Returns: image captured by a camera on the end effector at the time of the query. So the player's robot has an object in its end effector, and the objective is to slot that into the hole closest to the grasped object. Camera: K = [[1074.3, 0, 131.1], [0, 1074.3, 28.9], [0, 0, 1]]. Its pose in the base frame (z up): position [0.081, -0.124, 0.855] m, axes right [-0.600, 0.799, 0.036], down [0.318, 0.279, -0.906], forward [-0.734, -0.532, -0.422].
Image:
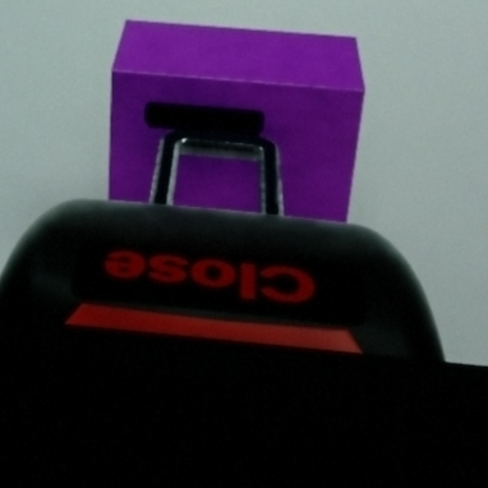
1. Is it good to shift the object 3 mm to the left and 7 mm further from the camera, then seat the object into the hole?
Not yet. Tilt the object's rear end 4° further from the camera, pivoting on its leading end. Then make that move, and guide it straight in.

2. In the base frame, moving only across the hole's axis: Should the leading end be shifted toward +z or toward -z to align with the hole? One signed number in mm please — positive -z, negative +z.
7

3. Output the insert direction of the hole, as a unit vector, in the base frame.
[-0.86, -0.51, 0.00]

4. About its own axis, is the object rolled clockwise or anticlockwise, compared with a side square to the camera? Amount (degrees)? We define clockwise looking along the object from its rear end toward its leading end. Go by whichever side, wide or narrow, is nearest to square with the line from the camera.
1° clockwise

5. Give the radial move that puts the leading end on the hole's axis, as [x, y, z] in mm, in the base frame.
[1.6, -2.8, -6.8]
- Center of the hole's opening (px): [204, 119]
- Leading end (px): [219, 138]
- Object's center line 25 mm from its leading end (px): [215, 213]
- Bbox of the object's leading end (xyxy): [167, 127, 272, 149]
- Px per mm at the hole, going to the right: 5.3
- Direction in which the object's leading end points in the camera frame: [0.10, -0.35, 0.93]
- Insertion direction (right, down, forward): [0.11, -0.42, 0.90]
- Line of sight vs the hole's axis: 30°

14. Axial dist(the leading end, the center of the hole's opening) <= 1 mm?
No
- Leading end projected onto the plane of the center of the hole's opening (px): [223, 88]
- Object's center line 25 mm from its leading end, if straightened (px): [213, 223]
